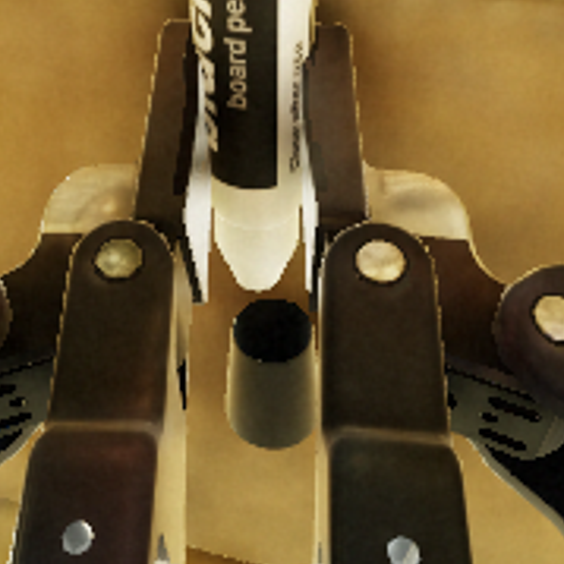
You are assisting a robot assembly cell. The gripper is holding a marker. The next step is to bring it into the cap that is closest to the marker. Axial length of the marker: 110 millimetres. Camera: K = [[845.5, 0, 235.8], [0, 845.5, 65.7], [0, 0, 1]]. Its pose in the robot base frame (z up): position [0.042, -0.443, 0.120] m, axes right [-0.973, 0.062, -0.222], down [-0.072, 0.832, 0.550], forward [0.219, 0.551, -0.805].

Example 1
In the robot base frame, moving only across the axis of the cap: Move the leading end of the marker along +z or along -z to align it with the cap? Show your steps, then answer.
Move right ≈ 2.6 mm, along [-0.98, 0.03, -0.21]
Move to the far side ≈ -2.3 mm, along [0.21, 0.00, -0.98]
z: 2.6 × -0.21 + -2.3 × -0.98 = 1.7 mm
Answer: +z
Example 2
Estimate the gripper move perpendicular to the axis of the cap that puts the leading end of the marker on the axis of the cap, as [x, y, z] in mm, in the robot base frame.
[-3.0, 0.1, 1.7]
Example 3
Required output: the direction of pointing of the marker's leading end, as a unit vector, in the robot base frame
[0.04, 1.00, -0.02]
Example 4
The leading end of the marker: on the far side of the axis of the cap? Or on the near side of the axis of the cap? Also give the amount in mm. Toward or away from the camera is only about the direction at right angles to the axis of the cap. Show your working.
Leading end at (257, 272), cap at (272, 330)
Gap along the axis ≈ 12.8 mm
Pushed straight in, it lands at (258, 320)
Its miss has a component of 9.9 px to the far side
Scale that way ≈ 4.31 px/mm
Offset = 9.9 / 4.31 = 2.3 mm
Answer: 2.3 mm to the far side
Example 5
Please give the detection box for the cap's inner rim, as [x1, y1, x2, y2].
[233, 299, 312, 363]
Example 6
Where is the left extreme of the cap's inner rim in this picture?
(233, 330)
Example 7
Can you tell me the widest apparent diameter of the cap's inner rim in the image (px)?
79
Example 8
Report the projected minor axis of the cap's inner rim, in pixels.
64
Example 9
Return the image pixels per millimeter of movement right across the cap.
5.4
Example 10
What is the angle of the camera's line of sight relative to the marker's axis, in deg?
41
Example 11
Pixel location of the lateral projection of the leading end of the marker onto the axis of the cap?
(272, 282)
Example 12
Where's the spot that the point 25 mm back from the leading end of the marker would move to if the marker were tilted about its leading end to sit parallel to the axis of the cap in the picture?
(255, 166)
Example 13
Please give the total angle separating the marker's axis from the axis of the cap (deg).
2
